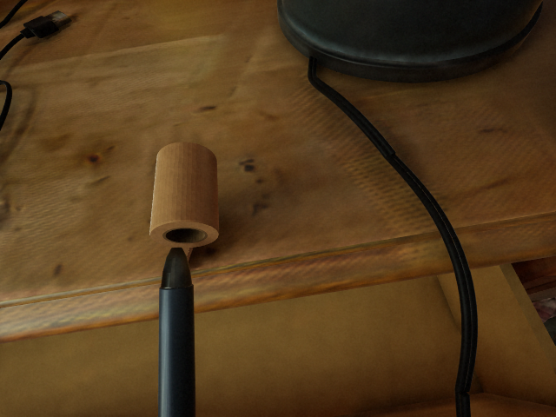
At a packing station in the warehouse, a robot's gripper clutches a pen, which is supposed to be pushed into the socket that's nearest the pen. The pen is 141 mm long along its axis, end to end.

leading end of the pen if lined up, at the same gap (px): (185, 243)
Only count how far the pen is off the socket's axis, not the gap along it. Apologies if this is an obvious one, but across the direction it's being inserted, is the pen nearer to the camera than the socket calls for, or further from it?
further
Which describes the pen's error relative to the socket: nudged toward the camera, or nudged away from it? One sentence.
It's nudged away from the camera.
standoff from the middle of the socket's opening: 0.2 cm
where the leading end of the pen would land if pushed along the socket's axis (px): (176, 239)
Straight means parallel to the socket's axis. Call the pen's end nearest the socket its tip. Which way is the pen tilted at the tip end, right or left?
Left
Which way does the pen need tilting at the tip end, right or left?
Right
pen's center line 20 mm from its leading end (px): (176, 312)
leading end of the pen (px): (176, 246)
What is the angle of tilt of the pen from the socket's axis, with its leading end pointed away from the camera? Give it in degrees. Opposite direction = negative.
-15
